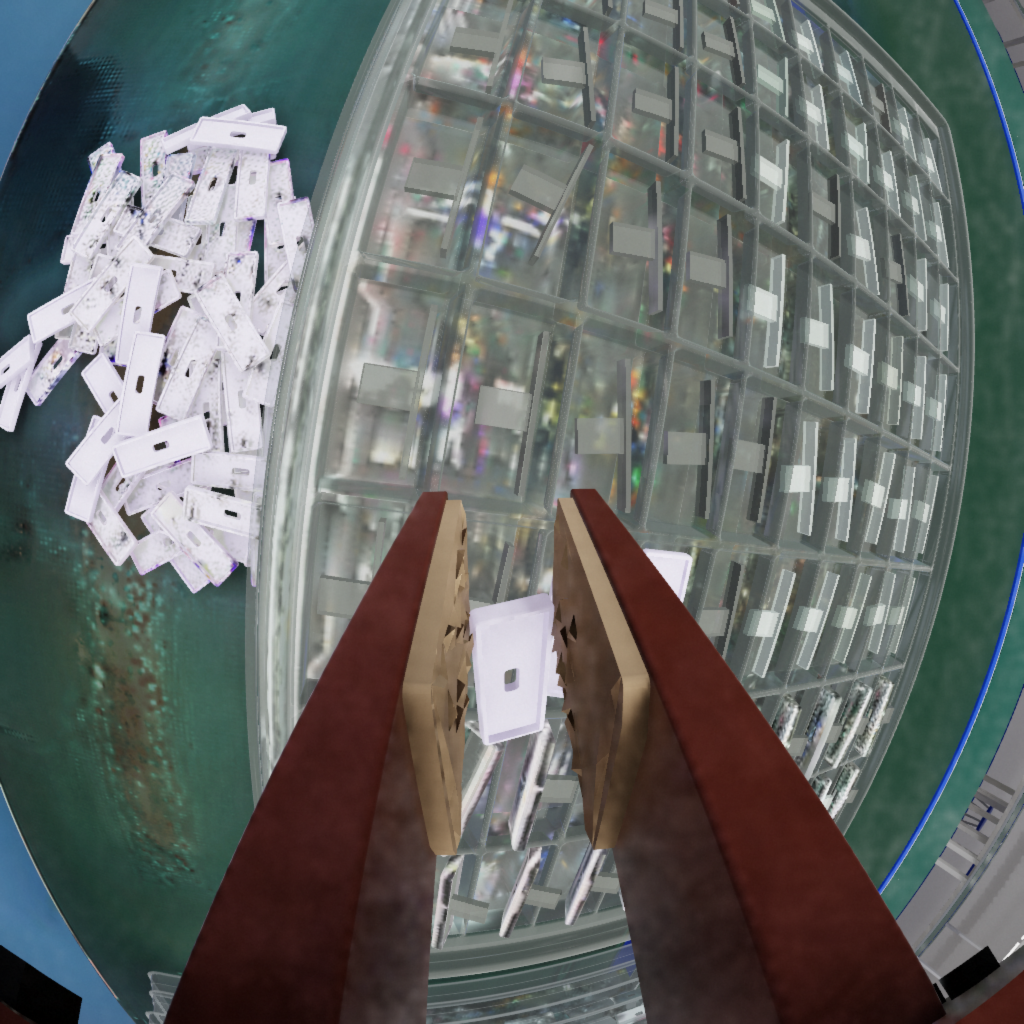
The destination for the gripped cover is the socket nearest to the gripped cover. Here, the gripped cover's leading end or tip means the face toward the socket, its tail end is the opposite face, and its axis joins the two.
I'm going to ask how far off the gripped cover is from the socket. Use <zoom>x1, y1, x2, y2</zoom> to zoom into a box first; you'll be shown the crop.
<zoom>270, 450, 690, 870</zoom>
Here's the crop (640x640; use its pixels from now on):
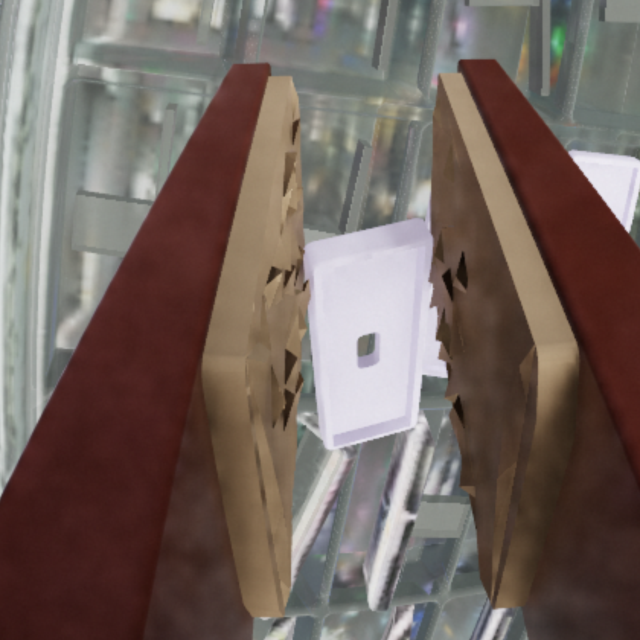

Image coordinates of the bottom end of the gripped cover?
[364, 339]

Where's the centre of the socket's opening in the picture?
[309, 265]

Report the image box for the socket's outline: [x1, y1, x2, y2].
[213, 100, 412, 399]

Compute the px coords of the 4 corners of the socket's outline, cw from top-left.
[251, 100], [412, 119], [360, 399], [213, 398]

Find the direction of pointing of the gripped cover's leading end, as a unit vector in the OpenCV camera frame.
[-0.31, -0.56, 0.77]

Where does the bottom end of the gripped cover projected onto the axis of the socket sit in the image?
[352, 328]

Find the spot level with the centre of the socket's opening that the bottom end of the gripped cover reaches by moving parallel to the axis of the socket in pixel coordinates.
[319, 274]

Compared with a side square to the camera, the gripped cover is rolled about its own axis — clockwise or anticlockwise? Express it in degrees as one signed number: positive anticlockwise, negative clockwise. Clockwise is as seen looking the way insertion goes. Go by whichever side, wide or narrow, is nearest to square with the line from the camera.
-12.0

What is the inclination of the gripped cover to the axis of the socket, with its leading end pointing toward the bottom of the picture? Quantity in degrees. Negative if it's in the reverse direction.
-24.8

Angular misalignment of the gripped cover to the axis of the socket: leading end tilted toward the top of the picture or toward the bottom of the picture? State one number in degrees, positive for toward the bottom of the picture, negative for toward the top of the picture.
-24.8

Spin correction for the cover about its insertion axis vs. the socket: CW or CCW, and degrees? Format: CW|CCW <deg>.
CW 18.3

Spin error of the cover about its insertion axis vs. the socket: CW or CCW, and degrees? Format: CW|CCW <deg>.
CCW 18.3

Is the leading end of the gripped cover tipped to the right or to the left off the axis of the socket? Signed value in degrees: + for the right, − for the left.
-1.2

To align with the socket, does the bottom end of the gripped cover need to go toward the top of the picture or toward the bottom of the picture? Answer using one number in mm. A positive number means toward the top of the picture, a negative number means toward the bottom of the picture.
2

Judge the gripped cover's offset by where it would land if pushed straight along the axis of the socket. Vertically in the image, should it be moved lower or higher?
Higher
